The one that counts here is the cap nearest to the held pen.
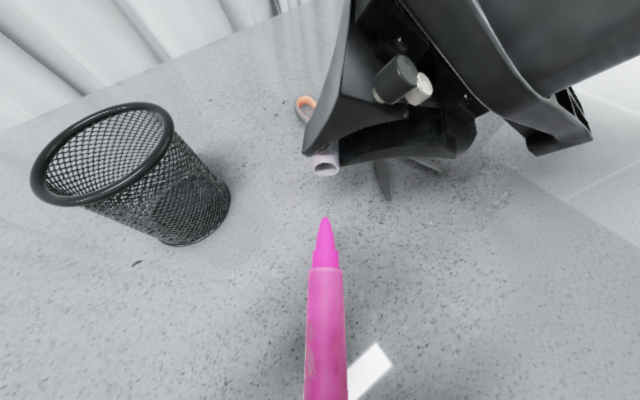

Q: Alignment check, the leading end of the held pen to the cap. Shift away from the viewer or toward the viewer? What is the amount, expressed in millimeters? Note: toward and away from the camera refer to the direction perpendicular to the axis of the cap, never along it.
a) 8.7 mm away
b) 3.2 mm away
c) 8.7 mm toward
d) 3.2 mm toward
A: b
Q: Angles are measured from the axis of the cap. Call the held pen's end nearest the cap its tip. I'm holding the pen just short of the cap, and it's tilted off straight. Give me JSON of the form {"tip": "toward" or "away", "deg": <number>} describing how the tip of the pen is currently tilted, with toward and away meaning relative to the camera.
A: {"tip": "away", "deg": 2}
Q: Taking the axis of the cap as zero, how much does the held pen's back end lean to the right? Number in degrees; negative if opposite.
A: 0
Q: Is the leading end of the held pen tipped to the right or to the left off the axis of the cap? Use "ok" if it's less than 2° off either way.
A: ok
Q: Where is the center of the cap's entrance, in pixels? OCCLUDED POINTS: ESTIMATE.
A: [325, 169]
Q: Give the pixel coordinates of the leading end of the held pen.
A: [325, 216]
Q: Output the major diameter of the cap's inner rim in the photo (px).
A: 22 px
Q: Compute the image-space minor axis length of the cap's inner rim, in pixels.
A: 13 px
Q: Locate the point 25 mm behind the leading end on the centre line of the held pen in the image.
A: [325, 270]
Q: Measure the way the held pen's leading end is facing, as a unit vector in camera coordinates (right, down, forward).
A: [0.01, -0.88, 0.47]
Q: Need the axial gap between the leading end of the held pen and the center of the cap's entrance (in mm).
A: 30.0 mm
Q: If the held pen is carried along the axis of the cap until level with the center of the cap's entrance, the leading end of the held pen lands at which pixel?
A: [325, 166]
